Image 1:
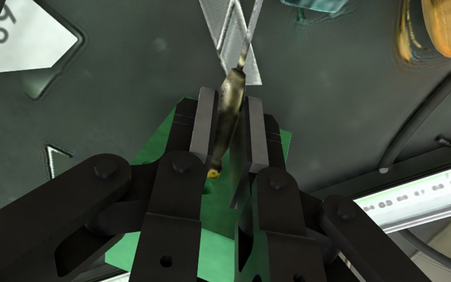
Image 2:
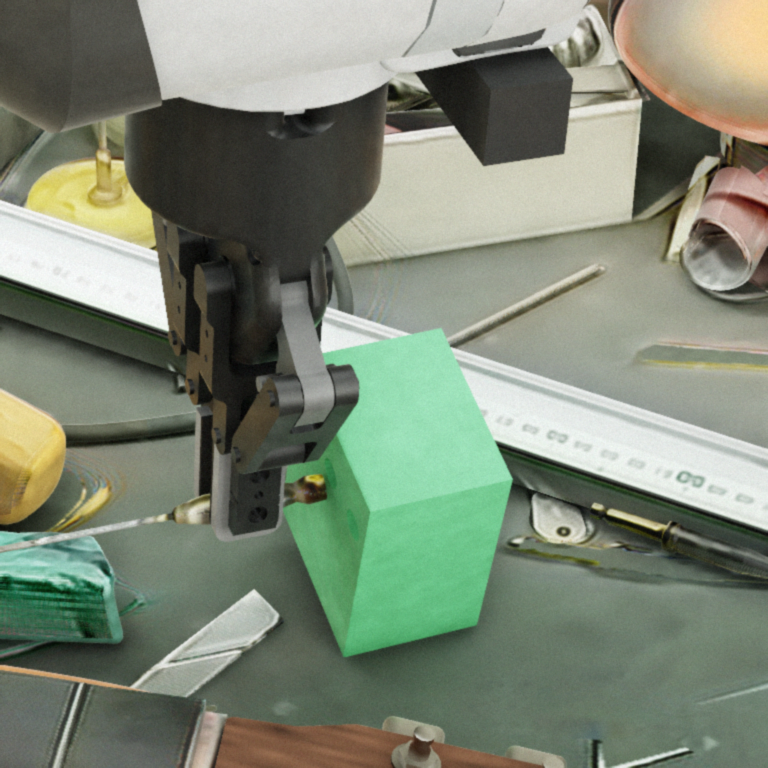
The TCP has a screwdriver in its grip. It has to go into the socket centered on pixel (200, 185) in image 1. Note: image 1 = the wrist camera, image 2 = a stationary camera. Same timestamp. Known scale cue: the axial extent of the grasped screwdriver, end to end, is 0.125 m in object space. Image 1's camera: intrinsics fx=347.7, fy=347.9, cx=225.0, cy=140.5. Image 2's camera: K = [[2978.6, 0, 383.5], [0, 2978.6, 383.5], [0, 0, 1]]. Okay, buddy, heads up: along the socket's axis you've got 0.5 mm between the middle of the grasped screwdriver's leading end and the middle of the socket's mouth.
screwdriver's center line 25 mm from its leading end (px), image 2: (251, 500)
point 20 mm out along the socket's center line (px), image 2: (271, 486)
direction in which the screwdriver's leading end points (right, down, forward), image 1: [-0.22, 0.74, 0.64]
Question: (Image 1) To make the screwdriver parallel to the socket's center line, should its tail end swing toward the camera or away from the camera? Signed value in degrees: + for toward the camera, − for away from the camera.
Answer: -2
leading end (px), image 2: (325, 486)
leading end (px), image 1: (209, 173)
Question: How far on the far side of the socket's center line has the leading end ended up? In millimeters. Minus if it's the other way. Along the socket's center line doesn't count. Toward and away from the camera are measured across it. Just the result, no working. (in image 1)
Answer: 8
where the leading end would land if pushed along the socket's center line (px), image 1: (209, 174)
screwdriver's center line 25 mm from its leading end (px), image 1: (222, 129)
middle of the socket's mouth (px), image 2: (330, 473)
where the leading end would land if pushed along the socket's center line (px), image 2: (327, 486)
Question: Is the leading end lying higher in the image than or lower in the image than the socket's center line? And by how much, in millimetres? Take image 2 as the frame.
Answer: lower, 4 mm
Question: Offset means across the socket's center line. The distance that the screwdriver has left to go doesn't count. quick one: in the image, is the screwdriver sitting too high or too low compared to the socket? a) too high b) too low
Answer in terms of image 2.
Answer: b
